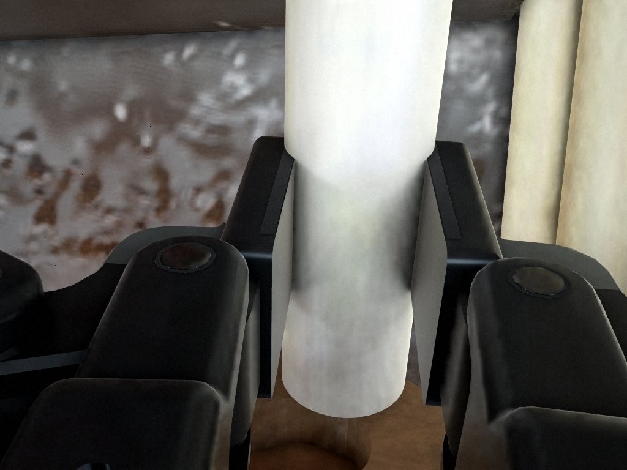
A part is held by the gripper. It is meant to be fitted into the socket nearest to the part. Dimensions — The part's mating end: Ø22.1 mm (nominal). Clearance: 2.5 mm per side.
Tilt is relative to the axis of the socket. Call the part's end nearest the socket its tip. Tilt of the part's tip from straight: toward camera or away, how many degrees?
Away, 7.2°
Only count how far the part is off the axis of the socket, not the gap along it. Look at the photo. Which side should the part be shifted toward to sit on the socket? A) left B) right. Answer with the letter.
A
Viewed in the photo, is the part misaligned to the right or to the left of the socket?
Right
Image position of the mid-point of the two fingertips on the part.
[355, 197]
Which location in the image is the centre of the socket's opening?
[297, 440]
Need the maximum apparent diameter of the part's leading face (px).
123 px
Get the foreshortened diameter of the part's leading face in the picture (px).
81 px
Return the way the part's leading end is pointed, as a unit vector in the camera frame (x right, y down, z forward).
[-0.03, 0.88, 0.47]
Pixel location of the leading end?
[342, 375]
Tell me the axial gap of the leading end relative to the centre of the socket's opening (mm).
12.7 mm
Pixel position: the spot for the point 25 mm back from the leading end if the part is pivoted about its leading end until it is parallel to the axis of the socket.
[349, 247]
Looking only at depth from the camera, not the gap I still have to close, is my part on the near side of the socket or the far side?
It's on the far side.
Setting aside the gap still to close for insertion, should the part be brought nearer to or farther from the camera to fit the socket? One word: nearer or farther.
nearer
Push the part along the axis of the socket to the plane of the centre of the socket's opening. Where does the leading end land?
[339, 433]
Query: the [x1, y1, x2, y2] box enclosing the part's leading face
[281, 338, 404, 420]
